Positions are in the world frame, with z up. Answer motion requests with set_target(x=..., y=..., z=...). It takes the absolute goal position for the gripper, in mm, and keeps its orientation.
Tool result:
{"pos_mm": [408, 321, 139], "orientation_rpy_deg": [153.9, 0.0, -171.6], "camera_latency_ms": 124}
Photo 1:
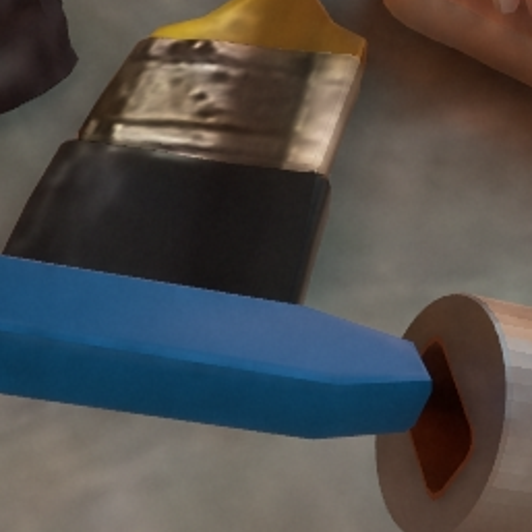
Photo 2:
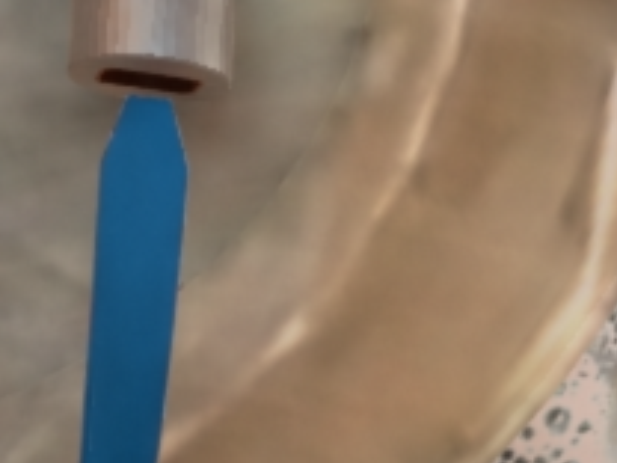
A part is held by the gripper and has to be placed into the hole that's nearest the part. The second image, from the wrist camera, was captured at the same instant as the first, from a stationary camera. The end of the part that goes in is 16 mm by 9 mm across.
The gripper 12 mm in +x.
set_target(x=420, y=321, z=139)
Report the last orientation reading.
[153.9, 0.0, -171.6]
